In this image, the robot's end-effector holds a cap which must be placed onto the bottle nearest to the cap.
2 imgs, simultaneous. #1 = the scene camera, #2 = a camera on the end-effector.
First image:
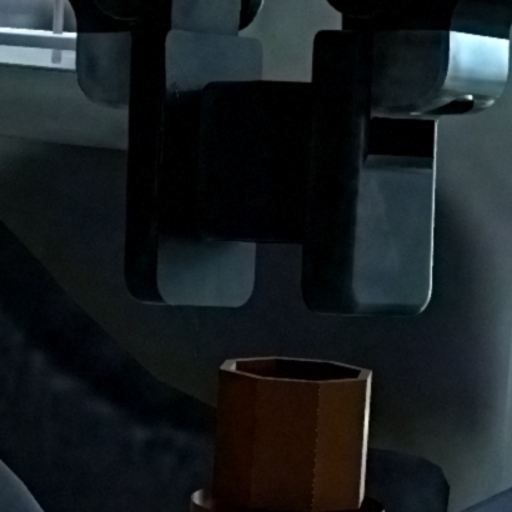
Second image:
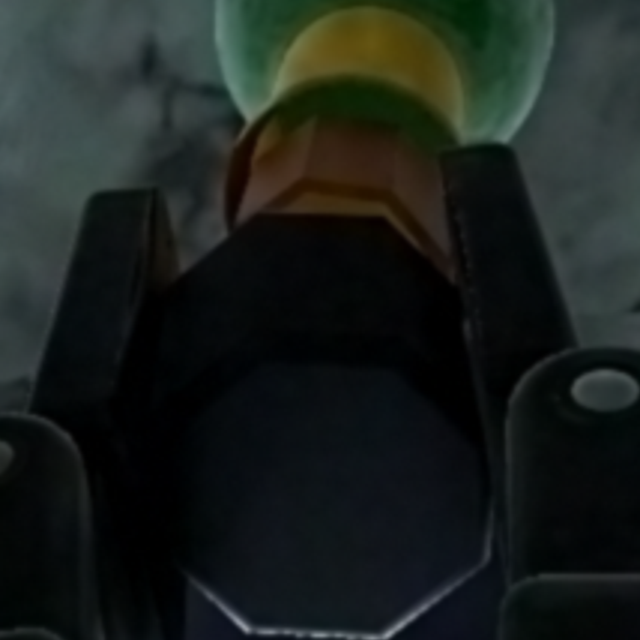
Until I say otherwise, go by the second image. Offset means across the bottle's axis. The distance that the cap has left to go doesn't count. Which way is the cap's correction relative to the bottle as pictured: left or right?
Right

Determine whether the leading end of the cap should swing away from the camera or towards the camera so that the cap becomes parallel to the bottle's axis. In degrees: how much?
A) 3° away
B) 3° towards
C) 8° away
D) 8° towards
A

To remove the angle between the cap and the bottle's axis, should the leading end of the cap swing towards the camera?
no

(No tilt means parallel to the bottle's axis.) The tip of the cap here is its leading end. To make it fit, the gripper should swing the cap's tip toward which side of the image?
Right

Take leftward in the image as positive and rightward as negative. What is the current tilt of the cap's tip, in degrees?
7°

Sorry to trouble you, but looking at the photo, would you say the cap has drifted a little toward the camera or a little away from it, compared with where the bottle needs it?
toward

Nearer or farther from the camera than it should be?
nearer
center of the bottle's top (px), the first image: (295, 369)
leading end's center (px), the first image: (289, 243)
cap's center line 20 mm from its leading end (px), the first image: (295, 97)
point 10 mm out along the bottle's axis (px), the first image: (300, 298)
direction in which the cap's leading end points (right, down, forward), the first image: [-0.04, 1.00, 0.02]
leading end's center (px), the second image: (315, 340)
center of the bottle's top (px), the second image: (336, 285)
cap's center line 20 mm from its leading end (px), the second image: (320, 487)
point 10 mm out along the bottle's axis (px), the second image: (328, 333)
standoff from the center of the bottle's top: 17.8 mm
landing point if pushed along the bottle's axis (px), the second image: (331, 252)
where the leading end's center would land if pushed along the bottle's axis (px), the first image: (281, 371)

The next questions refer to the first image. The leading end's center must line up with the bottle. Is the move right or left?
right

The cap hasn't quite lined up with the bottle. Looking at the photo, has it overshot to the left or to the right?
It has overshot to the left.
